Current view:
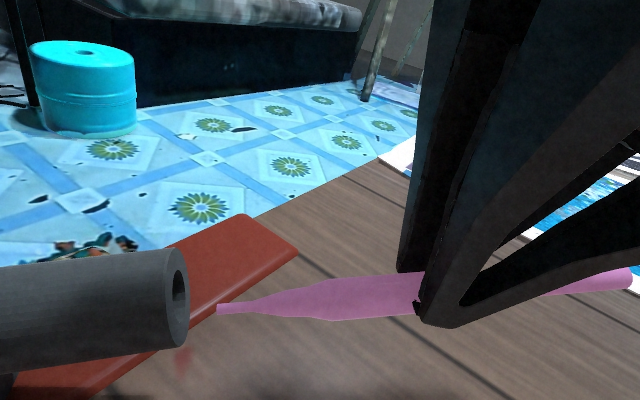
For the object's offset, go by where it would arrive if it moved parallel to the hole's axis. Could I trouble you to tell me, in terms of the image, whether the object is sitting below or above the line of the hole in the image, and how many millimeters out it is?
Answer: Below, 4.8 mm
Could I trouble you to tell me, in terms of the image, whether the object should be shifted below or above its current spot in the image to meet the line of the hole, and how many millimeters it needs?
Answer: Above, 4.8 mm
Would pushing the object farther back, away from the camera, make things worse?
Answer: Yes
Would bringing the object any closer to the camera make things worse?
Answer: No
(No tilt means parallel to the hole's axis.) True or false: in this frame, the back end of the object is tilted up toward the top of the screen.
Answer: False
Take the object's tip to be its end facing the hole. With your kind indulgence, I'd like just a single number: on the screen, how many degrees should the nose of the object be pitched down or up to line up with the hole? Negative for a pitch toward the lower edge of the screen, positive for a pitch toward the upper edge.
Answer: -3°
